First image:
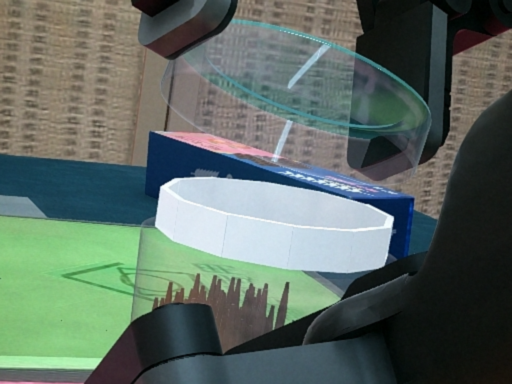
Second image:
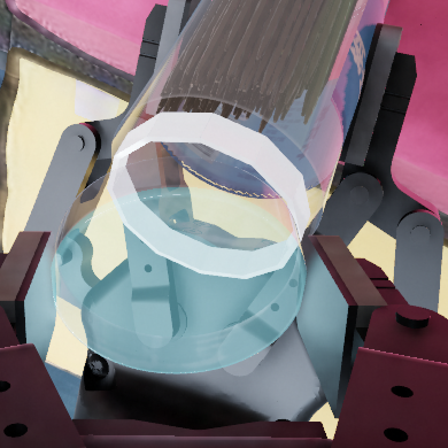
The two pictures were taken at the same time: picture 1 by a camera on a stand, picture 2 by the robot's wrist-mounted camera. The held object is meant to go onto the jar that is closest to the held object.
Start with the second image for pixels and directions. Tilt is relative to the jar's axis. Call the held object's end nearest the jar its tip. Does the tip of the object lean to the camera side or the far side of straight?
It leans to the far side, by 17°.
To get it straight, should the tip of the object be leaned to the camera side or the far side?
Lean it 17° to the camera side.
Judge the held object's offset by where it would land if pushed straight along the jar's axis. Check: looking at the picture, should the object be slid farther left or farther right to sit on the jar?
Farther right
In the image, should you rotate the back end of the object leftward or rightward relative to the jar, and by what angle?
Leftward, 18°
